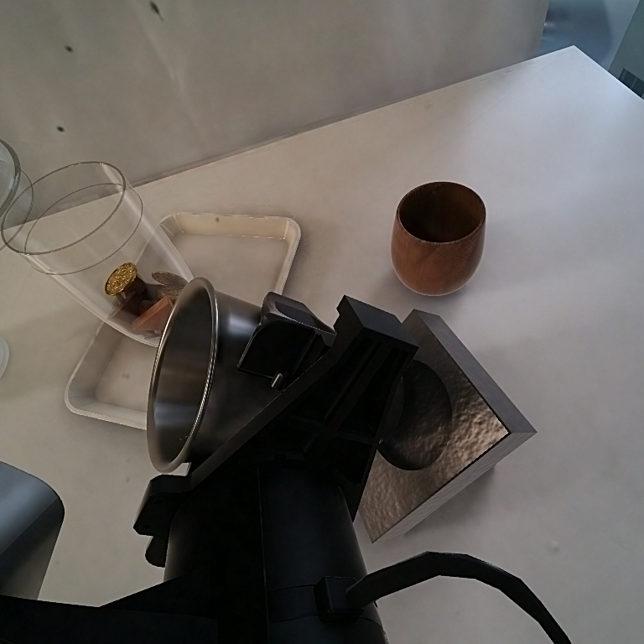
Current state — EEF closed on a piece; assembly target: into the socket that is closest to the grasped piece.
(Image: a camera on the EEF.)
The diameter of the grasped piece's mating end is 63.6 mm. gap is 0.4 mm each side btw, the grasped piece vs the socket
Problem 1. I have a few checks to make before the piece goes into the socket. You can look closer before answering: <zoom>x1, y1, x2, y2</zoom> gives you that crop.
<zoom>100, 244, 500, 644</zoom>
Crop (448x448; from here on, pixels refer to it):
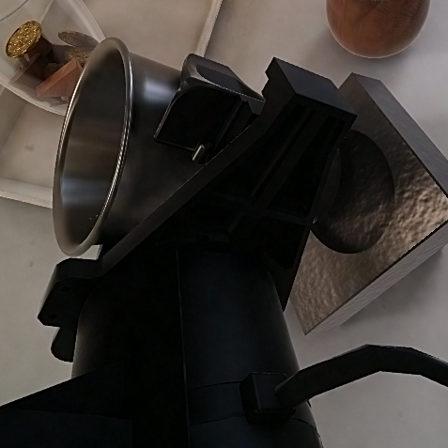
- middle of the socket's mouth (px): (341, 189)
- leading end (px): (301, 170)
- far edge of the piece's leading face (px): (268, 169)
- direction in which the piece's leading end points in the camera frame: [0.80, 0.21, 0.57]
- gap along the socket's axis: 3.1 mm
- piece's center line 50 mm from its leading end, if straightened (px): (231, 166)
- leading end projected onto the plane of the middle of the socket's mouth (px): (305, 170)
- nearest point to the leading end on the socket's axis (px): (337, 188)
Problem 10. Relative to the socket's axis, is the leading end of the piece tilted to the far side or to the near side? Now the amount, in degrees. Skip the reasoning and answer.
near side, 1.1 degrees
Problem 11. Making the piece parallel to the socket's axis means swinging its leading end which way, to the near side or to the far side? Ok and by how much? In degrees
far side, 1.1 degrees
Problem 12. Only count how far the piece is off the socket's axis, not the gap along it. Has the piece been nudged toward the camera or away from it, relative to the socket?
Away from it
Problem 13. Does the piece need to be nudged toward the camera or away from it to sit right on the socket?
Toward it
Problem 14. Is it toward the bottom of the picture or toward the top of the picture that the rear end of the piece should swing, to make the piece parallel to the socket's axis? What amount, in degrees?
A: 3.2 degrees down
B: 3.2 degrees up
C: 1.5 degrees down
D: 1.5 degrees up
A
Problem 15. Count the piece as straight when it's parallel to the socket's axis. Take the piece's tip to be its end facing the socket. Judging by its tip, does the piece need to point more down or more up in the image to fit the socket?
up
